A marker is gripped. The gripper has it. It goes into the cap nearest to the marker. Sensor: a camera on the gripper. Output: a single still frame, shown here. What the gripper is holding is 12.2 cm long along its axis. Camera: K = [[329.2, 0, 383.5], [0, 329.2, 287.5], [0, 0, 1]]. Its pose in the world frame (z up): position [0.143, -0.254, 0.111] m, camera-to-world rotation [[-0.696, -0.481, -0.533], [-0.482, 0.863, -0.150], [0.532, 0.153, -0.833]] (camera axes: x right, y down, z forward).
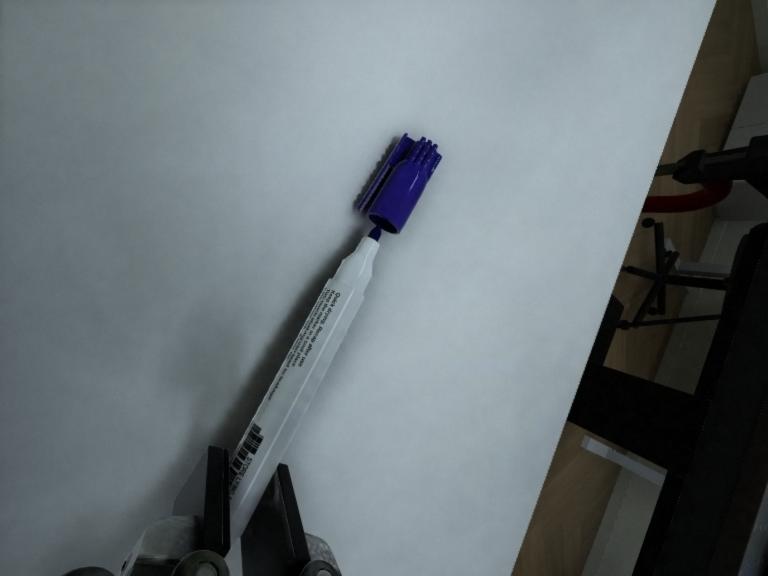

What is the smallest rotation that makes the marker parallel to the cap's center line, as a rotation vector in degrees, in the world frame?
[-5, 0, 0]

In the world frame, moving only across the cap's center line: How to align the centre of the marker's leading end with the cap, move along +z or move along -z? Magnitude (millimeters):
1.5 mm -z

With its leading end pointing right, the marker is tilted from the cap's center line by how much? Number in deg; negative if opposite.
-2

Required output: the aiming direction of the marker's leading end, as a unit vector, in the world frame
[0.00, -1.00, -0.08]

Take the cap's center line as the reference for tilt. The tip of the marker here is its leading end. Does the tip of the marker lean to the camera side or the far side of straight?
It leans to the far side, by 5°.

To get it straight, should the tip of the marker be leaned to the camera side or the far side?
Lean it 5° to the camera side.

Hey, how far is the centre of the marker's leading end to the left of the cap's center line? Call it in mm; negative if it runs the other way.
0.8

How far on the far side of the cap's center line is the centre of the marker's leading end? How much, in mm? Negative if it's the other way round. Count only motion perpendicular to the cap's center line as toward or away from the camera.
-2.1

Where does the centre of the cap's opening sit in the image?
[383, 224]

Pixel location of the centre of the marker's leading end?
[379, 225]

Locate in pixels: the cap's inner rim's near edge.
[385, 219]

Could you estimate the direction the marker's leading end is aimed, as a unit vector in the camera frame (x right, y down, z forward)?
[0.44, -0.87, 0.22]

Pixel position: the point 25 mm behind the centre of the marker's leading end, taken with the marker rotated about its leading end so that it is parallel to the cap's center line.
[348, 279]

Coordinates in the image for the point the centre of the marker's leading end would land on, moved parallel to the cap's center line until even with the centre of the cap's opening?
[382, 221]
